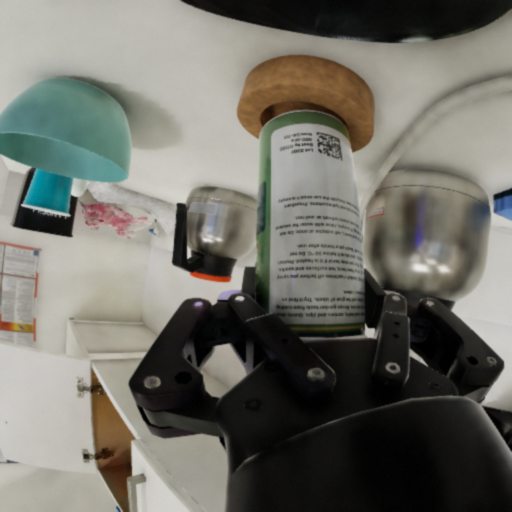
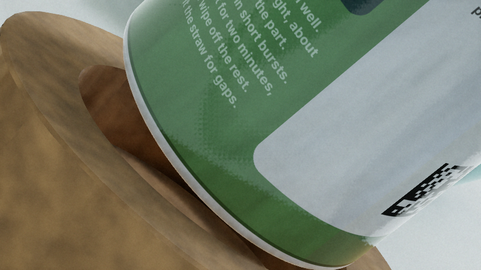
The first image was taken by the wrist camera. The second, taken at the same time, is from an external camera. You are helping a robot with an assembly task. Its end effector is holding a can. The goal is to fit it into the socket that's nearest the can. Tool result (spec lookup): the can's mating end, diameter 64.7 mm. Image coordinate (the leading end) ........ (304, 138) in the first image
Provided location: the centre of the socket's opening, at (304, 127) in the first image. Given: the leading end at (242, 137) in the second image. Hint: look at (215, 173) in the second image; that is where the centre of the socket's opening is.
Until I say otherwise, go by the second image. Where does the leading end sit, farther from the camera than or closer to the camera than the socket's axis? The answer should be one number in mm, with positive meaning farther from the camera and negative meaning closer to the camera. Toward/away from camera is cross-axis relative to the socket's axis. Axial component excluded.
-1.1
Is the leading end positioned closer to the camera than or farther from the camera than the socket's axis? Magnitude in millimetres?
Closer, 1.1 mm
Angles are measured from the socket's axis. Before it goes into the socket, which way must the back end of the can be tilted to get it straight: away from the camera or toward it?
The back end must be tilted 11.2° away from the camera.
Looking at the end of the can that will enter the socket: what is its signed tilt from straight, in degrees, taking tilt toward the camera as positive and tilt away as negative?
-11.2°
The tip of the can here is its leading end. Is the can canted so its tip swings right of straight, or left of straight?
Left
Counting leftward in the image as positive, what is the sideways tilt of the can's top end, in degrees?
-9.6°
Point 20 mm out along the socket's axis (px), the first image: (300, 150)
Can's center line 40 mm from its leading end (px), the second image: (390, 11)
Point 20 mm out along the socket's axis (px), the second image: (277, 96)
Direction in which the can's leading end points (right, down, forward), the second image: [-0.69, 0.59, 0.43]
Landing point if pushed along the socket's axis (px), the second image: (213, 173)
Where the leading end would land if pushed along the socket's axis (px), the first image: (305, 127)
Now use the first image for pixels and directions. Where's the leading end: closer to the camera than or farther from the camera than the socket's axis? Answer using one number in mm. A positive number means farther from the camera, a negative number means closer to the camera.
0.2
